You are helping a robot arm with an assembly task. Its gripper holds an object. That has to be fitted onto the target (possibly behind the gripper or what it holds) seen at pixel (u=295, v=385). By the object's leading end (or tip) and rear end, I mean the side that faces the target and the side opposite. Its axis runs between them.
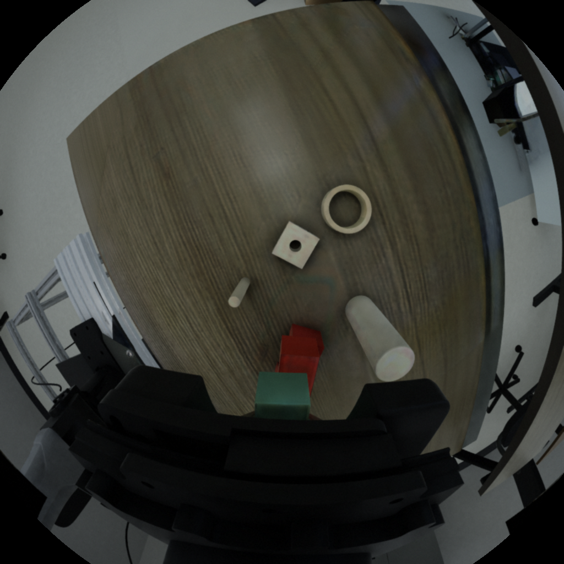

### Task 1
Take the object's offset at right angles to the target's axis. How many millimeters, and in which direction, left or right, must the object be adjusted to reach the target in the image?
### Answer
10.3 mm, right
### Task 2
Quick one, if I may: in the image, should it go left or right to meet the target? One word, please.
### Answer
right
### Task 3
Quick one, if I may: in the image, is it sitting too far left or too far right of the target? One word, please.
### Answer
left
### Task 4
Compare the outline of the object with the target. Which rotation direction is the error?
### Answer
Counterclockwise
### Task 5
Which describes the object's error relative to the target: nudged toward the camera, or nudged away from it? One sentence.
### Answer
It's nudged toward the camera.
